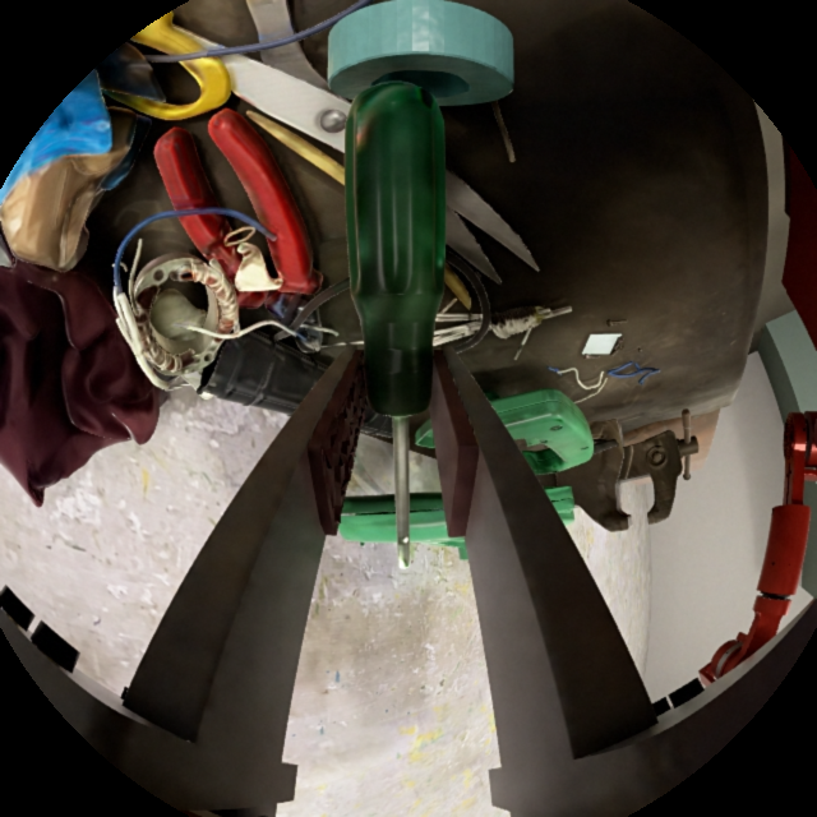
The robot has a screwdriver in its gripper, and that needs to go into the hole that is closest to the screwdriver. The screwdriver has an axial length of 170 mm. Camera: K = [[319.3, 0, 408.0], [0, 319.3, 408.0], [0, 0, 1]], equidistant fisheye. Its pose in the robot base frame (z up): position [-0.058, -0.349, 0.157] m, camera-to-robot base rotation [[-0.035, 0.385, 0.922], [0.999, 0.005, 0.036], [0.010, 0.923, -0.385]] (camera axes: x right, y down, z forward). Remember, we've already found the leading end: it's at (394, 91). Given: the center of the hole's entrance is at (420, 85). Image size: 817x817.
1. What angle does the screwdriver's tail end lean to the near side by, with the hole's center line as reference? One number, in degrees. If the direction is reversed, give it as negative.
16.6
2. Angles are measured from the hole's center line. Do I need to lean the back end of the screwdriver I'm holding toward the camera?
No.
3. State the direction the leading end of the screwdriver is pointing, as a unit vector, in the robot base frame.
[-0.70, -0.03, -0.71]
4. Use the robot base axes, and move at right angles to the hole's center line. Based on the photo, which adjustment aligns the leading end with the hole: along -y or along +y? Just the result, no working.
+y
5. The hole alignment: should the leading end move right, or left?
Right
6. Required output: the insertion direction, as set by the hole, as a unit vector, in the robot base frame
[-0.88, -0.02, -0.48]
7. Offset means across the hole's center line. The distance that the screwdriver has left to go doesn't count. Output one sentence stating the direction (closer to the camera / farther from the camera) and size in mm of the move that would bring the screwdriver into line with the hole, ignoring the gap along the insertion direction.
Move it 9.6 mm farther from the camera.
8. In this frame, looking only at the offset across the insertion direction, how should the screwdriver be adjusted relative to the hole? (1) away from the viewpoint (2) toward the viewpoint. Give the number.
1
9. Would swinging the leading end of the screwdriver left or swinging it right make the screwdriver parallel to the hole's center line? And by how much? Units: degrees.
0.9° right
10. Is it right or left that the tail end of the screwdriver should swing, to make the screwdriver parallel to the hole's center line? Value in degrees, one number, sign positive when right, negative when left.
-0.9
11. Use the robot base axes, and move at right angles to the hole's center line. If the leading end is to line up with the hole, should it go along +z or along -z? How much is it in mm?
8.3 mm -z
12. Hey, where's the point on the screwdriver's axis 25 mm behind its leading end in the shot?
(395, 160)
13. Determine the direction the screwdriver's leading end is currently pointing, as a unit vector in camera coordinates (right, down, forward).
[-0.01, -0.93, -0.38]
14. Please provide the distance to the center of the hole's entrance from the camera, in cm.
11.8 cm
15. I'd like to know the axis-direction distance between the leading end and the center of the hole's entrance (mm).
5.3
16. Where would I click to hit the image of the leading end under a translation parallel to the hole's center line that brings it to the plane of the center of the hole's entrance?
(394, 76)
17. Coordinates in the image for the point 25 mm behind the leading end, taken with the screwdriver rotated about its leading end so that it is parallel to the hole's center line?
(394, 166)
